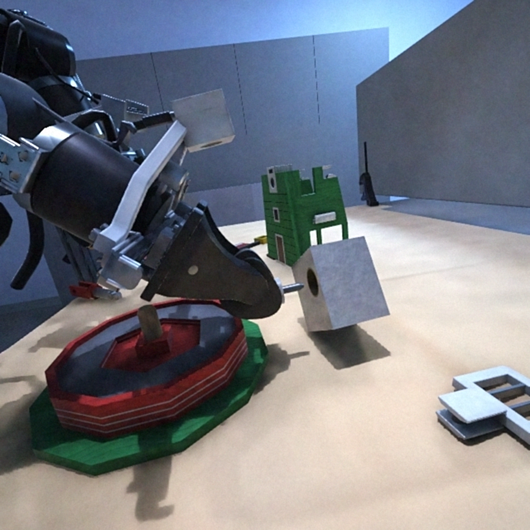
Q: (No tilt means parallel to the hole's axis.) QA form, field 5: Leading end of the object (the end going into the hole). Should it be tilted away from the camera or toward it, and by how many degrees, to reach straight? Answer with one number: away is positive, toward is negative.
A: 5°
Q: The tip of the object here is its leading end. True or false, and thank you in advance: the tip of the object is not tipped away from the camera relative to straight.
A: True
